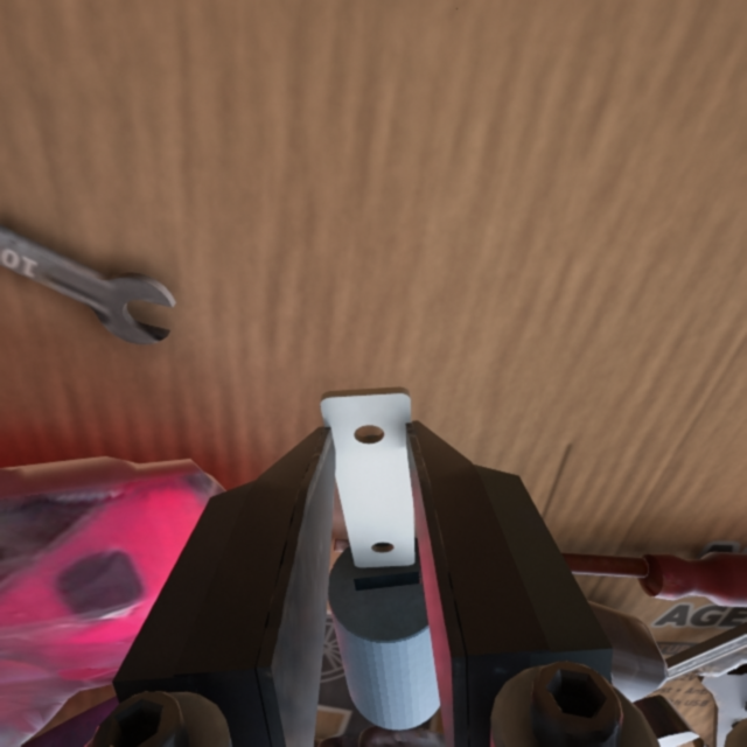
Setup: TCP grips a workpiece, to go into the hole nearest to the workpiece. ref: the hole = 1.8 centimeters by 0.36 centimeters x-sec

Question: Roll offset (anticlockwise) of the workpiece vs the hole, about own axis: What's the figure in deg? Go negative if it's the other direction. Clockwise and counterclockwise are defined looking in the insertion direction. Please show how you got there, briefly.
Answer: Across its leading end, its midline runs from [355, 565] to [414, 562]
Matched to the hole, that would run from [355, 567] to [414, 560]
So it's rolled about 4° clockwise
Answer: -4
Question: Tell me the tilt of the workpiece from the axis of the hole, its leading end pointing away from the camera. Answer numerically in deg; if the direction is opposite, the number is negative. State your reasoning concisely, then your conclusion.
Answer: Leading end at [384, 563]
50 mm back along its center line: [371, 453]
If it were straight, that would be at [369, 420]
The difference has a component of 29.4 px nearer to the camera
At about 3.23 px/mm, that's 29.4 / 3.23 = 9.1 mm
Its tail end leans asin(9.1 / 50) = 10° that way, so its leading end points further from the camera
Answer: 10
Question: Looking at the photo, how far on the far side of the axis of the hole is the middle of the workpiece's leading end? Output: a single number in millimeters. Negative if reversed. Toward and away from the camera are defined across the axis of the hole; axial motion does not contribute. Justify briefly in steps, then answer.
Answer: Leading end at [384, 563], hole at [387, 581]
Gap along the axis ≈ 4.0 mm
Pushed straight in, it lands at [385, 572]
Its miss has a component of 8.9 px further from the camera
Scale that way ≈ 3.3 px/mm
Offset = 8.9 / 3.3 = 2.7 mm
Answer: 2.7
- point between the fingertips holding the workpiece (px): [370, 435]
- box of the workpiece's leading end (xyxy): [355, 559, 414, 567]
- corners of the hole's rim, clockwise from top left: [353, 579], [419, 571], [421, 583], [354, 591]
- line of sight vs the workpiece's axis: 25°
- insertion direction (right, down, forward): [0.08, 0.82, 0.57]
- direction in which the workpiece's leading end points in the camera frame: [0.07, 0.70, 0.71]
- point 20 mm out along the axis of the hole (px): [381, 533]
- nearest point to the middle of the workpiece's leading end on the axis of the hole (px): [386, 572]
